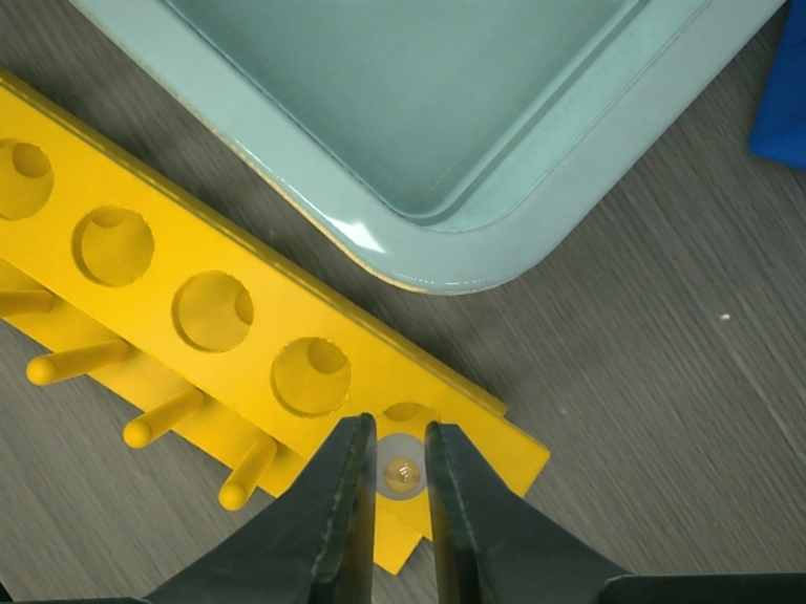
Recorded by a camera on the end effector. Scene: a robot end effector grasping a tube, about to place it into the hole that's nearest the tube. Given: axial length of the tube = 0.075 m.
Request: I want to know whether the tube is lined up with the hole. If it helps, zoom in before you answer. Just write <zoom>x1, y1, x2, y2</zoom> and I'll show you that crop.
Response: <zoom>270, 334, 540, 604</zoom>
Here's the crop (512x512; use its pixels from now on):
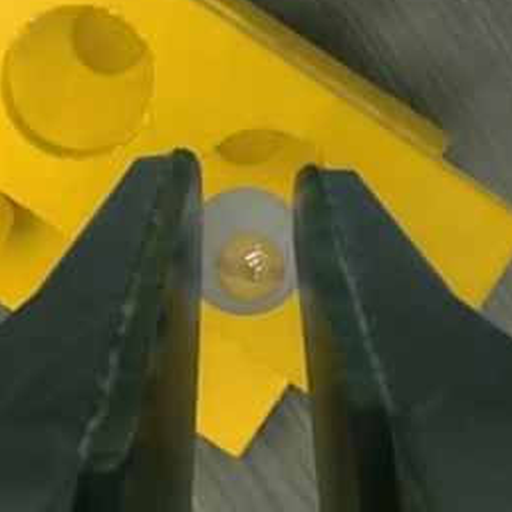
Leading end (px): (250, 268)
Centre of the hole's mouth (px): (263, 204)
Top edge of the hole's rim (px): (263, 129)
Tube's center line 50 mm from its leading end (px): (247, 258)
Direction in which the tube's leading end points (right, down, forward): [0.01, 0.23, 0.97]
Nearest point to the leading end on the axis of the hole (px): (264, 207)
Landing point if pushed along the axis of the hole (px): (250, 264)

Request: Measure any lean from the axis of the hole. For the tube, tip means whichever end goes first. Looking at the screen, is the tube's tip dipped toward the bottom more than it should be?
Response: Yes

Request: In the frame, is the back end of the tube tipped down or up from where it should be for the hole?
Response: up

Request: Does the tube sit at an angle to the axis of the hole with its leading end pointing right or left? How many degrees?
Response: Right, 2°

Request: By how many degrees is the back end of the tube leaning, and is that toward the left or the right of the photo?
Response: 2°, toward the left.

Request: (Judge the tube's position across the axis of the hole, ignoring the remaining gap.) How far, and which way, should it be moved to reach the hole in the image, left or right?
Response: 1.9 mm right

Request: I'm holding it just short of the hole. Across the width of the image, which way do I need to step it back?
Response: To the right.

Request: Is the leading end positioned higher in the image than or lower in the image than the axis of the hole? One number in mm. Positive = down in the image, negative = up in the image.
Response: 8.6

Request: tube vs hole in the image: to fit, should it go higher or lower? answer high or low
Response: high
